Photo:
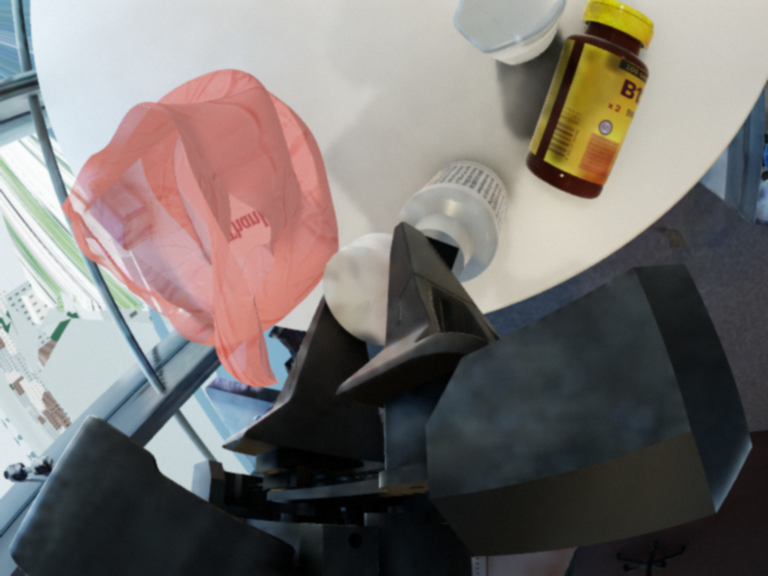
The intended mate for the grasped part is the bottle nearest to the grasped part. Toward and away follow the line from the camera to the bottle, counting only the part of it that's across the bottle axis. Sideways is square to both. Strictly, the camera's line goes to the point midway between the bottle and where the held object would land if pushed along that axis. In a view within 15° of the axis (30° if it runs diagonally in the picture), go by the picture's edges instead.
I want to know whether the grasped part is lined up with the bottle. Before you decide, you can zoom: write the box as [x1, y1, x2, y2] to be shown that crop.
[320, 120, 550, 350]
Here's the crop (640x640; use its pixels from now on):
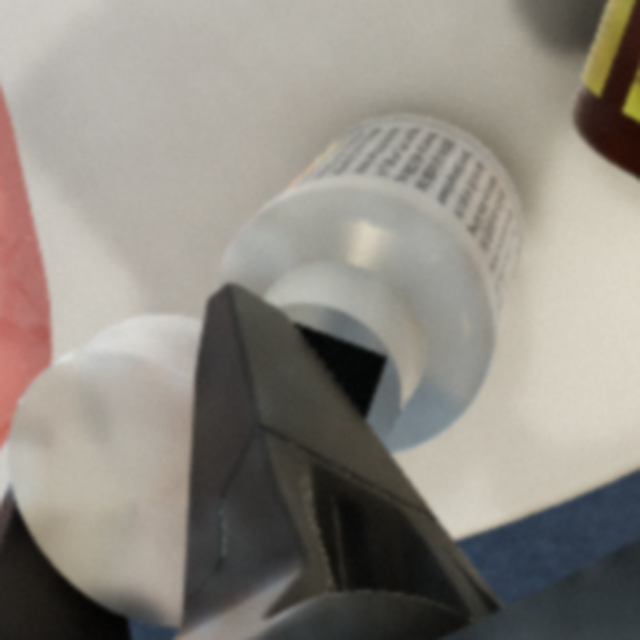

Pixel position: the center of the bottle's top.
(313, 386)

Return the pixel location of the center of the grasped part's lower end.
(184, 451)

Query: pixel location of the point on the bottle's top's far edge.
(270, 447)

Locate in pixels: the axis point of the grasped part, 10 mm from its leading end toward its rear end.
(149, 483)

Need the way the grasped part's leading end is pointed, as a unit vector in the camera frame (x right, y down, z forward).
[0.45, -0.42, 0.78]

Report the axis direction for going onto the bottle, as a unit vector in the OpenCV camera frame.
[0.37, -0.50, 0.78]

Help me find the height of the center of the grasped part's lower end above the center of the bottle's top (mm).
42.5 mm

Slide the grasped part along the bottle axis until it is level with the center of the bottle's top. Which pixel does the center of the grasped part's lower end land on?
(275, 329)

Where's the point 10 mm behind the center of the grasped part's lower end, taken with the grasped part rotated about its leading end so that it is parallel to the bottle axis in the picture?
(156, 489)

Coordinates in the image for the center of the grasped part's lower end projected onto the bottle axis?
(232, 519)

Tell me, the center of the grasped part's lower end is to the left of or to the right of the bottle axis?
Left

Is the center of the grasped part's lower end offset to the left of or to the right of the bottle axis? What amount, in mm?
Left, 10.8 mm

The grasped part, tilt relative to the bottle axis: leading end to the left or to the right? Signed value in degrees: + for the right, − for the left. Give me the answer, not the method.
6

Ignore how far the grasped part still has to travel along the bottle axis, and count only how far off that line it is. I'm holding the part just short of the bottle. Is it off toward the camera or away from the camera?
It's off toward the camera.

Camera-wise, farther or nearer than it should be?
Nearer
